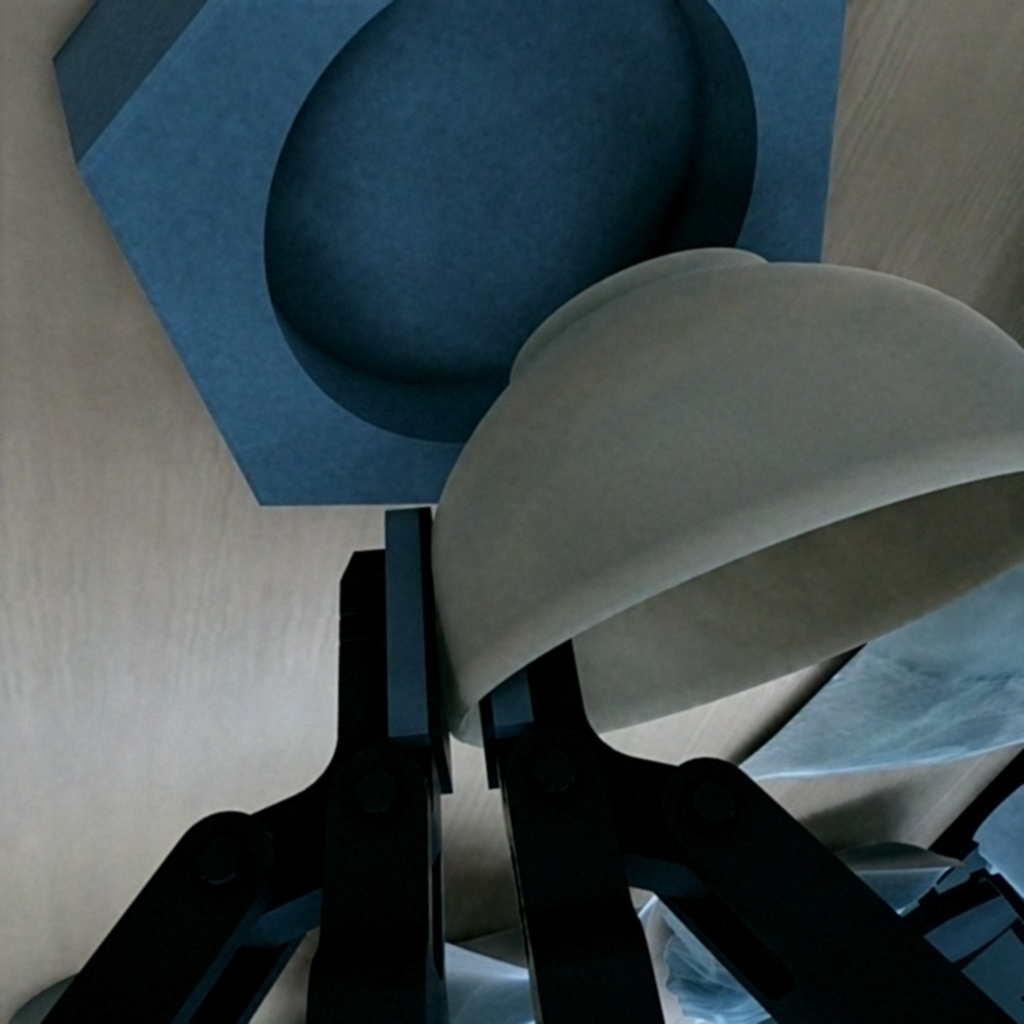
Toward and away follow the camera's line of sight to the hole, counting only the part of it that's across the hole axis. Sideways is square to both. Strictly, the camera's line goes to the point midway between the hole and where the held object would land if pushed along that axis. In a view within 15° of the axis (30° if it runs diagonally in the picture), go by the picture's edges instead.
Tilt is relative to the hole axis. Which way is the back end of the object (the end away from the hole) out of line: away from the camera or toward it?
Away from the camera
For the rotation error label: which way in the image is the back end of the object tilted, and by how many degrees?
Left, 15°
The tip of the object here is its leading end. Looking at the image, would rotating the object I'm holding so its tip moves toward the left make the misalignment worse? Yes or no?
No
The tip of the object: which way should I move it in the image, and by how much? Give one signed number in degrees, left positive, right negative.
15°
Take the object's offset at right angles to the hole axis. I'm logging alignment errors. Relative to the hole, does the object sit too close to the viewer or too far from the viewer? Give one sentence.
It sits too far from the viewer.
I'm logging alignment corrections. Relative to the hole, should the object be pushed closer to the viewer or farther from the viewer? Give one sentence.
It should be pushed closer to the viewer.
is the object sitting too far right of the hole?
yes
